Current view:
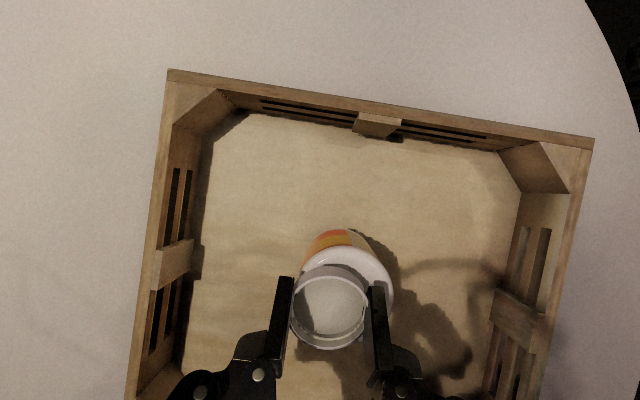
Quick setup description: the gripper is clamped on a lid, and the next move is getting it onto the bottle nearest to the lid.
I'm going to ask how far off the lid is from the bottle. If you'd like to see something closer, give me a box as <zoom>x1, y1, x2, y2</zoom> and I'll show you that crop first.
<zoom>220, 180, 430, 390</zoom>
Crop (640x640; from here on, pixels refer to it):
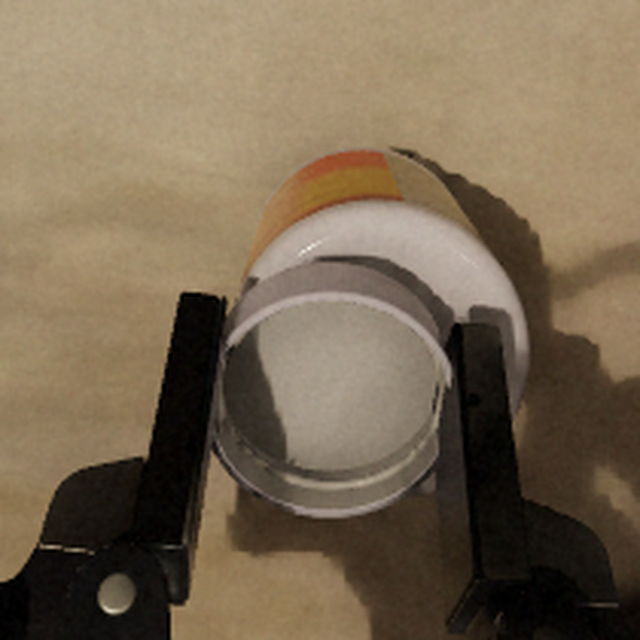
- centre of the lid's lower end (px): (328, 367)
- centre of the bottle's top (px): (379, 362)
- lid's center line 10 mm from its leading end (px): (330, 404)
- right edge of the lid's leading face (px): (445, 356)
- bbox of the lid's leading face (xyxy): [212, 260, 445, 467]
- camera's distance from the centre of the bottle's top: 16.0 cm
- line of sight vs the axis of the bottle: 23°
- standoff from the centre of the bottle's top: 8 mm
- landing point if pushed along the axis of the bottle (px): (328, 349)
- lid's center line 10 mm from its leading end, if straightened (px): (329, 393)
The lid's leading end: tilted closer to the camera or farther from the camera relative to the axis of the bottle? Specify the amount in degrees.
11° closer
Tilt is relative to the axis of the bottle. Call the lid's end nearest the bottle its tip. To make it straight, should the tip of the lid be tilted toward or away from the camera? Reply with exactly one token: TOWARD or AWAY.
AWAY
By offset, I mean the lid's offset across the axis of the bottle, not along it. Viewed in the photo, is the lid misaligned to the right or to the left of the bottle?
Left
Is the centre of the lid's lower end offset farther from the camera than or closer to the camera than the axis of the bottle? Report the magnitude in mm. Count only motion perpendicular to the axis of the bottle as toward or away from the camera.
3 mm closer
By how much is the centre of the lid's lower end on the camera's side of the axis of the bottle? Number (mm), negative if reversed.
+3
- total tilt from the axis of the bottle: 11°
